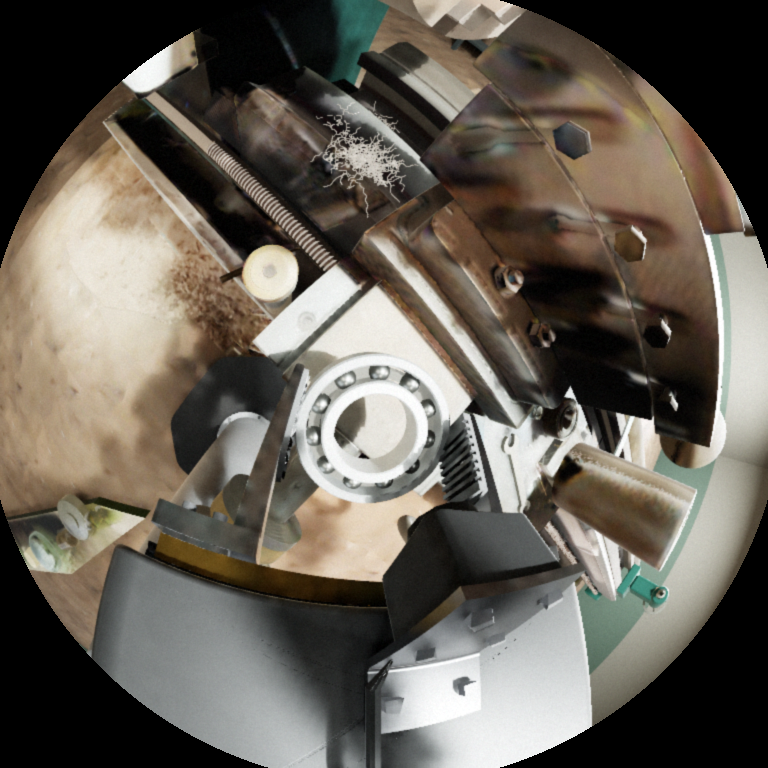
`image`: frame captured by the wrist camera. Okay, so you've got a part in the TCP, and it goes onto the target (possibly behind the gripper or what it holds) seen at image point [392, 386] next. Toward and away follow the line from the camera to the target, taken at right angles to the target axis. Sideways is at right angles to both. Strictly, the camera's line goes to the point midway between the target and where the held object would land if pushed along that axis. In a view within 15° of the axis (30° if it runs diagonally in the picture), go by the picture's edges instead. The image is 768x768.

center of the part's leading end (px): x=369, y=424
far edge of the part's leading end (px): x=425, y=452
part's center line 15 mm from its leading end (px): x=375, y=434
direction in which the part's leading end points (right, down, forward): [-0.23, -0.17, 0.96]
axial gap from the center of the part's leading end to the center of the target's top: 53.9 mm
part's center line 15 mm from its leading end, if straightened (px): x=379, y=432
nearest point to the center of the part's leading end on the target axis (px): x=428, y=399
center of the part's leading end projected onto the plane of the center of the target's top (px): x=347, y=403
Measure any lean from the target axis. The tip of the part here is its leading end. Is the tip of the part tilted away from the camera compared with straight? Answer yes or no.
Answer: yes
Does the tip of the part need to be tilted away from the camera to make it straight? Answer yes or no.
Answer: no
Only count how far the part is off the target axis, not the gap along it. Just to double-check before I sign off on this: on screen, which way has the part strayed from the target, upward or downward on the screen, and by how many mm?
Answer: Downward, 25.1 mm
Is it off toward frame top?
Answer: No
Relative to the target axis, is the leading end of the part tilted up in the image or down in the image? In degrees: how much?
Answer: up, 5 degrees
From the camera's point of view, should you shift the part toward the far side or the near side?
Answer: The far side
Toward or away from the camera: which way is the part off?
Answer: Toward the camera
